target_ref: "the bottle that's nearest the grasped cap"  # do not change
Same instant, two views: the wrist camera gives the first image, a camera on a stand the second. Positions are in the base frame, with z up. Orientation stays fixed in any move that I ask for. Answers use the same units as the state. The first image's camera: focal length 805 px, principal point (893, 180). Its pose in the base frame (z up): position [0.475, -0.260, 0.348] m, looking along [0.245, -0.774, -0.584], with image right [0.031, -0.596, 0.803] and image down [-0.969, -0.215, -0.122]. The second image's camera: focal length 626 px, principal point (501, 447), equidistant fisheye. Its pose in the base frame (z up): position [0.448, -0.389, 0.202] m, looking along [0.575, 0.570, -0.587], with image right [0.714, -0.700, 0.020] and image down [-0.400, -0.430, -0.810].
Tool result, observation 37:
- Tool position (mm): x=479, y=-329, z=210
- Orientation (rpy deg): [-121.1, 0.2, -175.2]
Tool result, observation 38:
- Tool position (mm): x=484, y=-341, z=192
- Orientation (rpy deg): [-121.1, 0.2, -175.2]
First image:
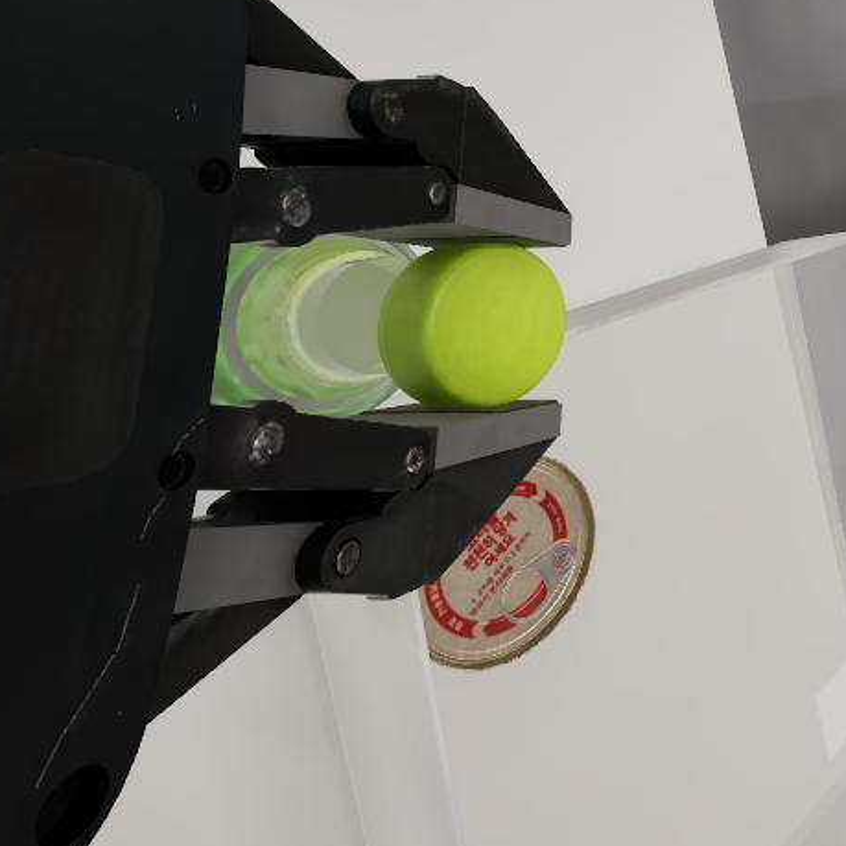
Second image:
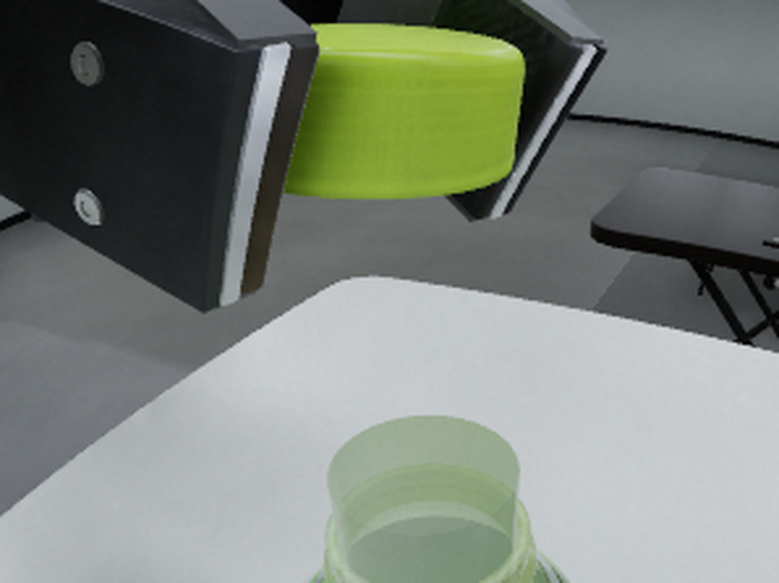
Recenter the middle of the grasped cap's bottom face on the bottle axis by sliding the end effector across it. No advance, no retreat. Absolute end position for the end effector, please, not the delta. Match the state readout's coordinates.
x=487, y=-344, z=192
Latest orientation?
[-121.1, 0.2, -175.2]
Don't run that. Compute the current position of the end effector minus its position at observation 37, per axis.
x=5, y=-12, z=-18
